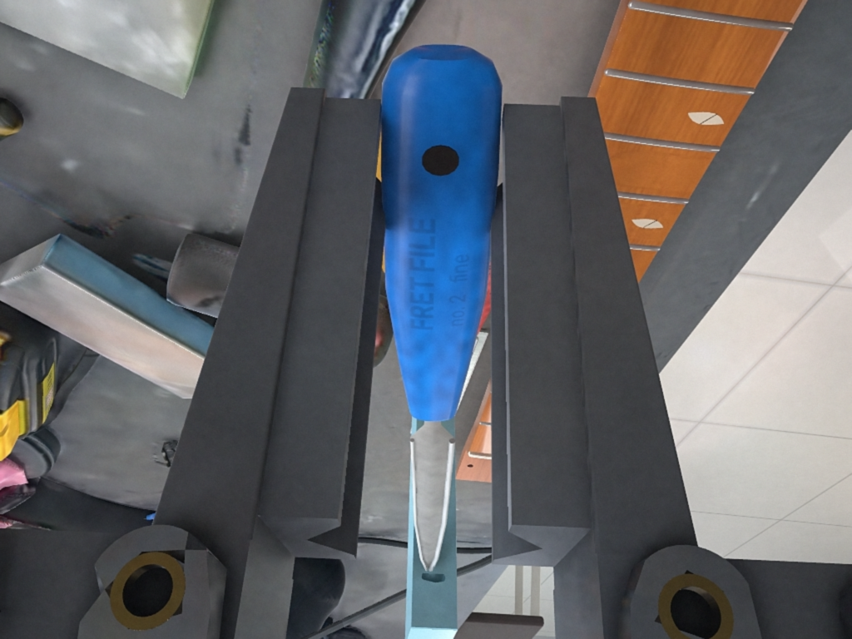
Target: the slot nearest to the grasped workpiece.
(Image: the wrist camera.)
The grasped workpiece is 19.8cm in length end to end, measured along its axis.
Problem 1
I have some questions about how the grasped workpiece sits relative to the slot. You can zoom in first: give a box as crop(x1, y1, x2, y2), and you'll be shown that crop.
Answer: crop(370, 530, 470, 630)
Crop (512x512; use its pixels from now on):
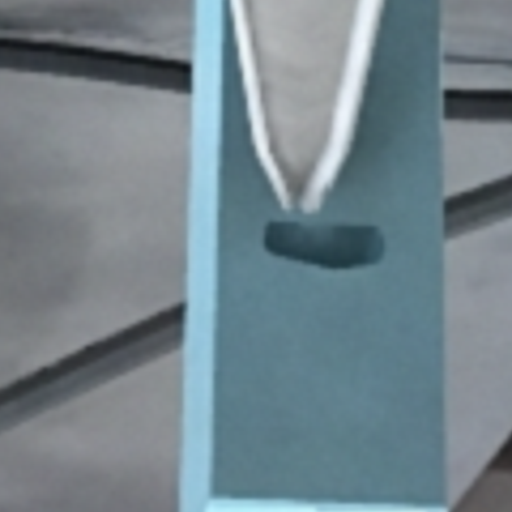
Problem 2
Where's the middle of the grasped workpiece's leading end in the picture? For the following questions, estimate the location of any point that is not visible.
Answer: (301, 202)
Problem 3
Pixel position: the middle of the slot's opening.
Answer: (324, 246)
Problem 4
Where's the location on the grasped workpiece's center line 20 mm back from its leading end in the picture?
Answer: (303, 102)
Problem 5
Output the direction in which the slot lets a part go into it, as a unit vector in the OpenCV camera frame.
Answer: [-0.10, 0.60, 0.79]
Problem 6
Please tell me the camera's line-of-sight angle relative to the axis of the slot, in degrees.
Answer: 18°
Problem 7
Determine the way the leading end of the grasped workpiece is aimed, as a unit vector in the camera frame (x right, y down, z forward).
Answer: [0.00, 0.61, 0.79]
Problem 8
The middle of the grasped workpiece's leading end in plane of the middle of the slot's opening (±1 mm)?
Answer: yes
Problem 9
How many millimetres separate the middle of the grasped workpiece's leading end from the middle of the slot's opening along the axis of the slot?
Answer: 0.8 mm
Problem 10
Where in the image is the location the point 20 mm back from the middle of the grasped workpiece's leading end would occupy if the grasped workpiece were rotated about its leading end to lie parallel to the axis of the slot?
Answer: (332, 105)
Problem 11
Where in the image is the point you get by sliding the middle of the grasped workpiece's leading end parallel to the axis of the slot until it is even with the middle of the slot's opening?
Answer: (300, 205)
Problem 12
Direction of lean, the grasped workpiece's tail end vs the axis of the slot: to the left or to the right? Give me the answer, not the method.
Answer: left
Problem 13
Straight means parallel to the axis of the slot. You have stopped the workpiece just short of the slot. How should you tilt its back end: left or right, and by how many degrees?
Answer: Right, 5°
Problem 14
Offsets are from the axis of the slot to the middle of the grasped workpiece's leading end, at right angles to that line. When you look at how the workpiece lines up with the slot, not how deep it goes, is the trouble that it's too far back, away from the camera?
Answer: Yes
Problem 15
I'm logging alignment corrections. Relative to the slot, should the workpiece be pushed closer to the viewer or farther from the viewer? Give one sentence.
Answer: It should be pushed closer to the viewer.
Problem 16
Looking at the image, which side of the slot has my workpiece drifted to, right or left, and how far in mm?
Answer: Left, 2.5 mm
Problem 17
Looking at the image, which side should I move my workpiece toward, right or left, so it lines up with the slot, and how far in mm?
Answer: Right, 2.5 mm
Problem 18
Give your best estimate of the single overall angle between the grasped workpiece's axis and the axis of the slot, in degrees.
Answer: 5°
